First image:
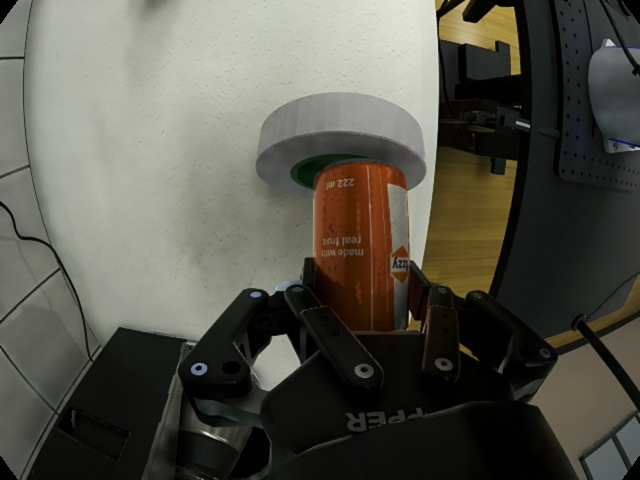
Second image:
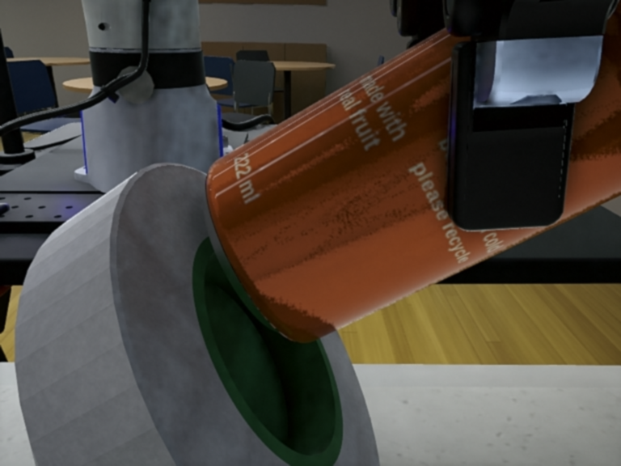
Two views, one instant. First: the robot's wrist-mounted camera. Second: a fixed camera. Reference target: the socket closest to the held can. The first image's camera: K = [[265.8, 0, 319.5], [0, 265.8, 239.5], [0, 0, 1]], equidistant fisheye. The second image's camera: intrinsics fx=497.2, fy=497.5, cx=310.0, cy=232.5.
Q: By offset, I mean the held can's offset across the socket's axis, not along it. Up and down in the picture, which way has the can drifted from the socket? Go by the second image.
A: Up
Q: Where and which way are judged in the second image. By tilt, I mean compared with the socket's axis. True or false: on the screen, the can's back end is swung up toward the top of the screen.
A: False
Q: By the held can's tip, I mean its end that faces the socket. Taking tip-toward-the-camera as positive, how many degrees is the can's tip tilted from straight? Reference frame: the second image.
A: 3 degrees
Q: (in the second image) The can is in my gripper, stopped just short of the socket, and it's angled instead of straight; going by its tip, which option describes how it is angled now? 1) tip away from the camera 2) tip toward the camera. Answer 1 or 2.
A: 2
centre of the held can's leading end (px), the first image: x=359, y=171
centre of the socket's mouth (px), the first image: x=340, y=177
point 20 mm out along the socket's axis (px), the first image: x=340, y=203
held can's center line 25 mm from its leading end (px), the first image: x=360, y=210
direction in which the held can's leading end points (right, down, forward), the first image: [0.01, -1.00, 0.09]
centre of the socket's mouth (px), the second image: x=276, y=342
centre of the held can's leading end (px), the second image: x=250, y=258
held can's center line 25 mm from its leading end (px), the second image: x=325, y=218
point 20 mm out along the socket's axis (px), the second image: x=335, y=310
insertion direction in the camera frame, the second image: [-0.83, 0.49, 0.24]
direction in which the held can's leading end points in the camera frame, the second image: [-0.87, 0.45, 0.19]
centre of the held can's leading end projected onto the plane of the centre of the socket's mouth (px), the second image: x=236, y=267
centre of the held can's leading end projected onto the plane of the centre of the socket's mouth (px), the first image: x=359, y=164
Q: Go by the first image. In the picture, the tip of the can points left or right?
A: left
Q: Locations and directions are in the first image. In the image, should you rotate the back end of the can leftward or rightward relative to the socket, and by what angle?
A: Leftward, 2°
